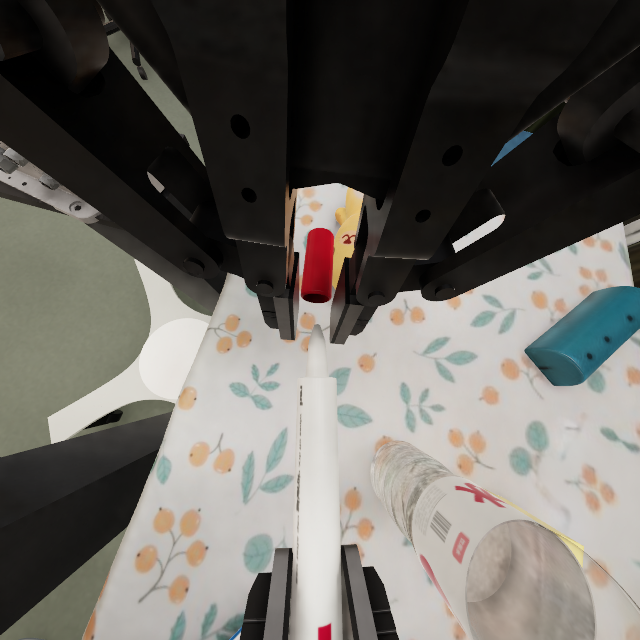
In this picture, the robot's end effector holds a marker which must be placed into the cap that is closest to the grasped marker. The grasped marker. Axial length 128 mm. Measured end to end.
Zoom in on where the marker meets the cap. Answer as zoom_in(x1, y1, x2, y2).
zoom_in(260, 290, 370, 400)
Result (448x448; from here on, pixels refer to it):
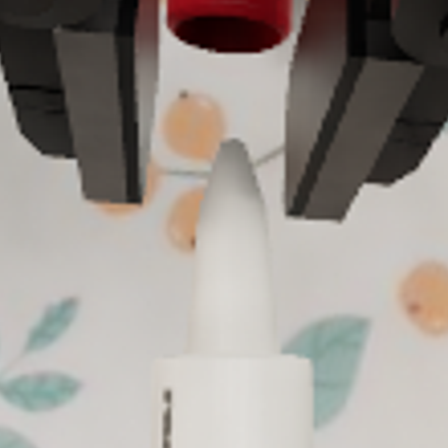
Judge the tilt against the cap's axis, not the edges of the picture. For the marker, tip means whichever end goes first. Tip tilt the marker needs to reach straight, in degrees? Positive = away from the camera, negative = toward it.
-5°
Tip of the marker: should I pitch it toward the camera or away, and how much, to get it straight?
Toward, 5°
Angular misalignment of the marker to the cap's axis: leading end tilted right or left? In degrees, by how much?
4° left
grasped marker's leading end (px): (232, 142)
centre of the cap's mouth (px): (227, 35)
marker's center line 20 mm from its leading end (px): (232, 306)
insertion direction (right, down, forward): [0.07, -0.96, 0.25]
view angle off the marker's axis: 72°
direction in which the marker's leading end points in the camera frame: [0.00, -0.94, 0.34]
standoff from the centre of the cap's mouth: 14 mm
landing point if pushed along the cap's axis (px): (240, 36)
